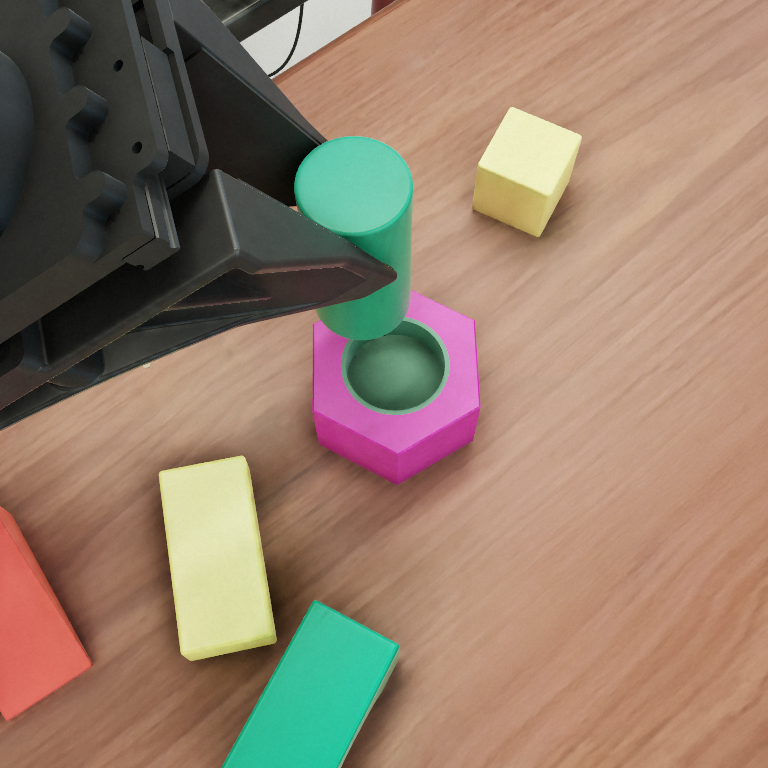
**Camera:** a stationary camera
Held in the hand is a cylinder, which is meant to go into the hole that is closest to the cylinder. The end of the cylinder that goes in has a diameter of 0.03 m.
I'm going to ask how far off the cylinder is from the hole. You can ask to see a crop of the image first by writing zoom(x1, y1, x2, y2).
zoom(170, 140, 520, 490)
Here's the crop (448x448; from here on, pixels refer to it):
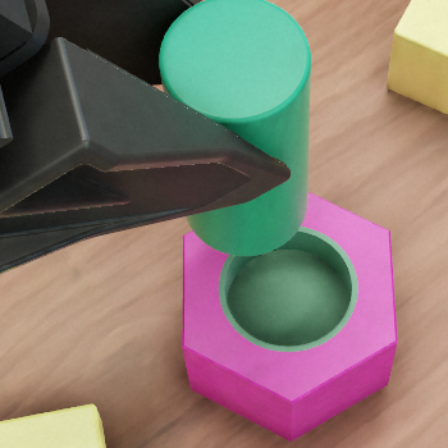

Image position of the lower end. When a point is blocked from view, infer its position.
[245, 201]

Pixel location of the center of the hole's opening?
[288, 287]

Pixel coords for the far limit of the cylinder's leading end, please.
[244, 147]

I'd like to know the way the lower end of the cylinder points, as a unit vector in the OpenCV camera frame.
[0.00, 0.39, 0.92]

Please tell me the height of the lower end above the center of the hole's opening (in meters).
0.0235 m

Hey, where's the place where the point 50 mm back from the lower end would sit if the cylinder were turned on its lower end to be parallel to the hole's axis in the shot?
[238, 87]

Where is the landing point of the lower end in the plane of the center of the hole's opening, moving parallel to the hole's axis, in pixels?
[248, 244]

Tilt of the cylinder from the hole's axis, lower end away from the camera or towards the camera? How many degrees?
0°

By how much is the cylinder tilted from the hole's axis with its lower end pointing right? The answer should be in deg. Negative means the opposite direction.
-1

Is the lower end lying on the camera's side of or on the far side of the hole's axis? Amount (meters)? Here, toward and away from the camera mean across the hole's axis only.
far side, 0.0123 m

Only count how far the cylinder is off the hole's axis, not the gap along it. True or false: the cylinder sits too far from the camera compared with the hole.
True
